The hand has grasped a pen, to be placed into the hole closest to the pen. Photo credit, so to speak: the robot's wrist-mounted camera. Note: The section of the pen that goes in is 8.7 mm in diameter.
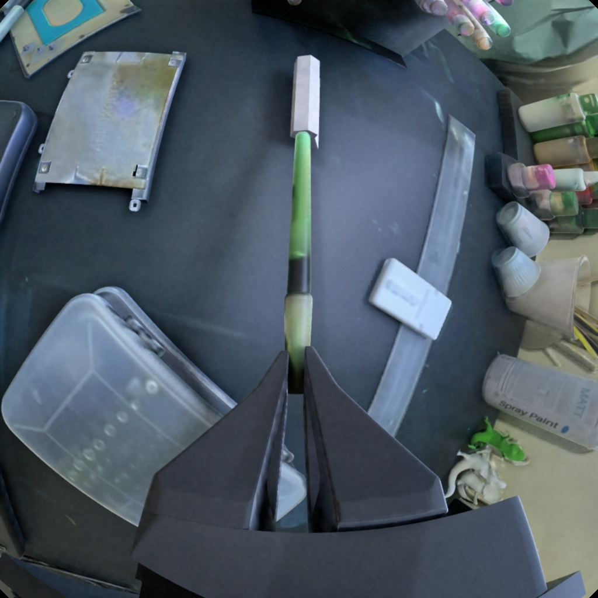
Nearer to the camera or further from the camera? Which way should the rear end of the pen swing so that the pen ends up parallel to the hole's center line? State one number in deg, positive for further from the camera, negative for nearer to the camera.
20

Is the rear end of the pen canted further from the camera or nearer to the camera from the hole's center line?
nearer

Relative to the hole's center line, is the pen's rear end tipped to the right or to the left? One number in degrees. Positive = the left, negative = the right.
0

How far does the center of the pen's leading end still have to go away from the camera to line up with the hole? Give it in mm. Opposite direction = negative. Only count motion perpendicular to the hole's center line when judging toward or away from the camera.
8.3
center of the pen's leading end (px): (303,134)
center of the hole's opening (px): (303,135)
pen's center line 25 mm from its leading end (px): (302,168)
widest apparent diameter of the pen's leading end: 14 px
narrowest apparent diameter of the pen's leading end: 9 px
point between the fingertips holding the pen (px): (296,360)
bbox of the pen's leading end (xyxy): [296, 130, 309, 139]
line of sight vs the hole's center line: 64°
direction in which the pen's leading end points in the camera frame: [0.03, -0.97, 0.23]
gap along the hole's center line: 3.5 mm
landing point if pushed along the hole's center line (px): (303,129)
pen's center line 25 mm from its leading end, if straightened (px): (301,175)
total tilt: 20°
